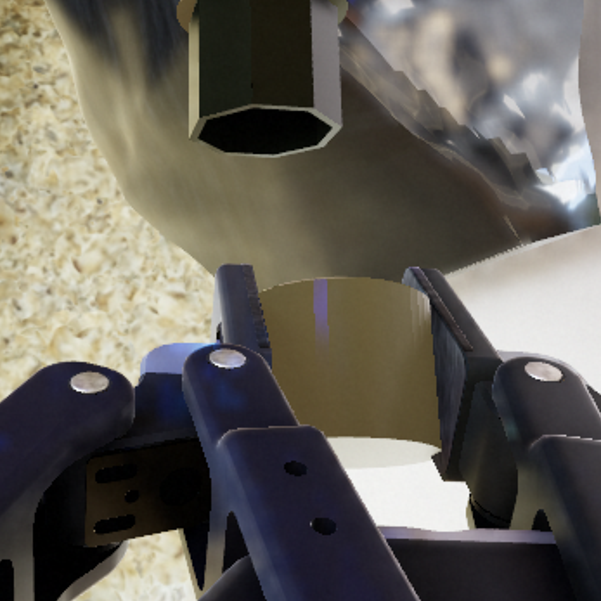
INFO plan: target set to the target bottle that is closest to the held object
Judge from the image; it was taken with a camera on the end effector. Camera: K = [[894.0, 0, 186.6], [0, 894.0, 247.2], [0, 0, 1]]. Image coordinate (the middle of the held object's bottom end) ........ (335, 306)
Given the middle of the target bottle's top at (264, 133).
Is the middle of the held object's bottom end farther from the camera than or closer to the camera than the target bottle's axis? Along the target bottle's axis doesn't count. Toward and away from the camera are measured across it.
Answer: Farther

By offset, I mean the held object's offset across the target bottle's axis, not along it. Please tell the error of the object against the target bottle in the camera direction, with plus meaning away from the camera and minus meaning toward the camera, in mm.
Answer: +9 mm

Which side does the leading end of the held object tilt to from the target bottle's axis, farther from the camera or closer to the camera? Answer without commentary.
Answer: Farther

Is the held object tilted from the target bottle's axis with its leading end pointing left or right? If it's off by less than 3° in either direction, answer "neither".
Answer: neither

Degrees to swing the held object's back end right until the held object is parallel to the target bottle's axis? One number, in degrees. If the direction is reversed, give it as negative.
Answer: 0

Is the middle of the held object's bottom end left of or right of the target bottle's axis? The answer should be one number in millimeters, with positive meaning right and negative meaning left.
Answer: 11
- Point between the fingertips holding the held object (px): (321, 311)
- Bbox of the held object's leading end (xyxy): [243, 275, 429, 332]
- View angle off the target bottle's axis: 70°
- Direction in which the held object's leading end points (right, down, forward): [0.02, -0.93, 0.37]

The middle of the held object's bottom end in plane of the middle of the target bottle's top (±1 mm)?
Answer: No
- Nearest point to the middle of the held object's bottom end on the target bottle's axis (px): (267, 299)
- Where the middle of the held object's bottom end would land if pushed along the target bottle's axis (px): (329, 148)
